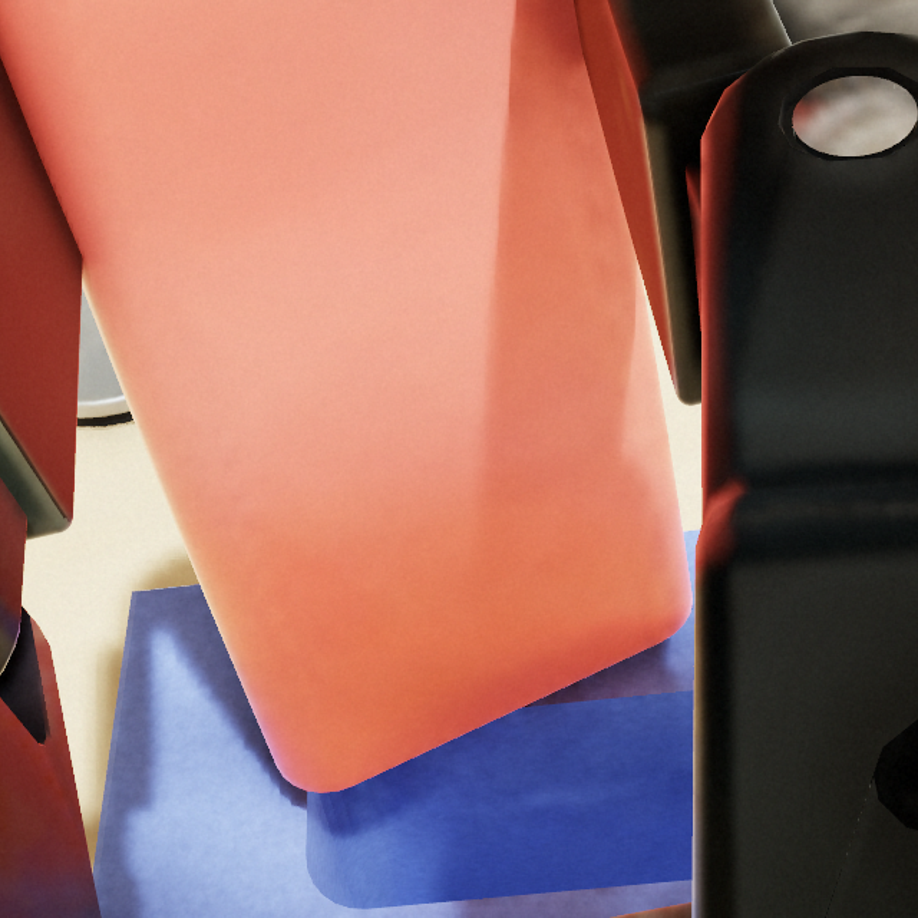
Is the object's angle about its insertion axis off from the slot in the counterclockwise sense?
Yes.

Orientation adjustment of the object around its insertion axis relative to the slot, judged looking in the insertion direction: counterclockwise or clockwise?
clockwise

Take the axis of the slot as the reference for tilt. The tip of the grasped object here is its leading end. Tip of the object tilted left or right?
Right

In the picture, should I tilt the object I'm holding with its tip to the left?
Yes

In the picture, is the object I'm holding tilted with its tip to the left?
No

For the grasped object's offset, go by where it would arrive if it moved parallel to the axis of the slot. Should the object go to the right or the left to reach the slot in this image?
The right

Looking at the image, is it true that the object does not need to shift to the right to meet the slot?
No

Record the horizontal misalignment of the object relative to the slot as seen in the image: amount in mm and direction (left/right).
5 mm left

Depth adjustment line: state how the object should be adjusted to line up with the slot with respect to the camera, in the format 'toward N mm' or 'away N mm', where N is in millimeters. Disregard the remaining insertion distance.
toward 13 mm

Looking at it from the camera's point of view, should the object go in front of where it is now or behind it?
front
